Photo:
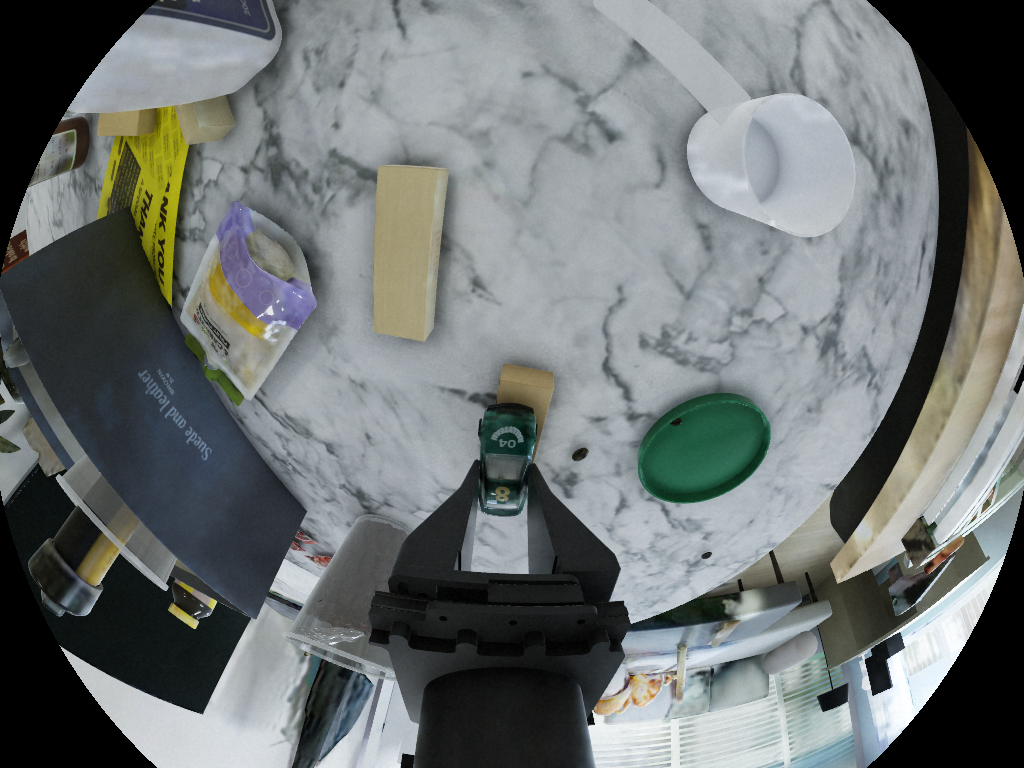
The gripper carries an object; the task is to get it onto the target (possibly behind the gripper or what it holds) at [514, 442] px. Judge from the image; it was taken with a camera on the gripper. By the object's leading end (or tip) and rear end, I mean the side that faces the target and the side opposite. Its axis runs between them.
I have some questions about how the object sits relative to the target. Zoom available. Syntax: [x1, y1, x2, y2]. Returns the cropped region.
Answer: [380, 310, 600, 530]
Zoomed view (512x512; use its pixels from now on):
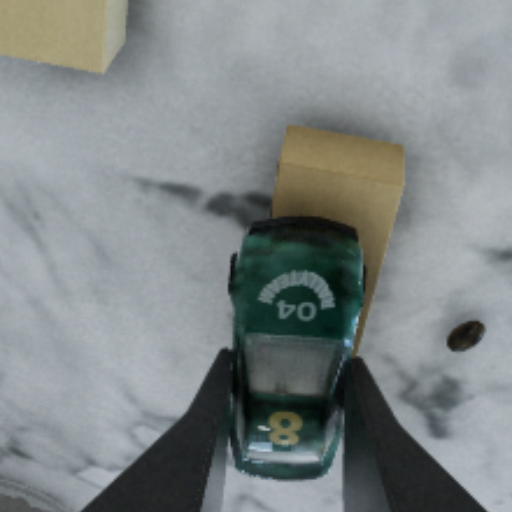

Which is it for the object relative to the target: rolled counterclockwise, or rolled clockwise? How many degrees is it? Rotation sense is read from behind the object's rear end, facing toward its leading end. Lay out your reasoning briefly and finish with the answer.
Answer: Across its leading end, its midline runs from [228, 325] to [354, 332]
Matched to the target, that would run from [228, 322] to [353, 335]
So it's rolled about 4° counterclockwise
Answer: Counterclockwise, 4°

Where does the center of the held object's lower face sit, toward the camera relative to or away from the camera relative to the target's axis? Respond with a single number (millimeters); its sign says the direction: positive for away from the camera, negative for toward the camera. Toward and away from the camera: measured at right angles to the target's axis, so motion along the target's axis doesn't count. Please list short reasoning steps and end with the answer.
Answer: Leading end at [291, 329], target at [312, 307]
Gap along the axis ≈ 3.6 mm
Pushed straight on, it lands at [293, 317]
Its miss has a component of 12.9 px away from the camera
Scale that way ≈ 3.18 px/mm
Offset = 12.9 / 3.18 = 4.1 mm
Answer: +4.1

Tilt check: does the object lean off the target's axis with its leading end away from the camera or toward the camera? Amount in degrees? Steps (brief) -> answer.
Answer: Leading end at [291, 329]
10 mm back along its center line: [291, 360]
If it were straight, that would be at [285, 361]
The difference has a component of 1.5 px toward the camera
At about 3.12 px/mm, that's 1.5 / 3.12 = 0.5 mm
Its rear end leans asin(0.5 / 10) = 3° that way, so its leading end points away from the camera
Answer: Away, 3°

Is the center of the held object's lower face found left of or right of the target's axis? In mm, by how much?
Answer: Left, 3.9 mm

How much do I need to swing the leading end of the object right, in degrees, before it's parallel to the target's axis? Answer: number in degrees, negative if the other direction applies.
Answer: +6

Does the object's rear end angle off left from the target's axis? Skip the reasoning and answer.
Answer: No
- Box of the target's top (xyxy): [240, 159, 406, 419]
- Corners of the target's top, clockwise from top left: [276, 159], [406, 183], [340, 419], [240, 401]
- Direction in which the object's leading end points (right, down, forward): [-0.01, -0.54, 0.84]
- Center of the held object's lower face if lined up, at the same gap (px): [311, 318]
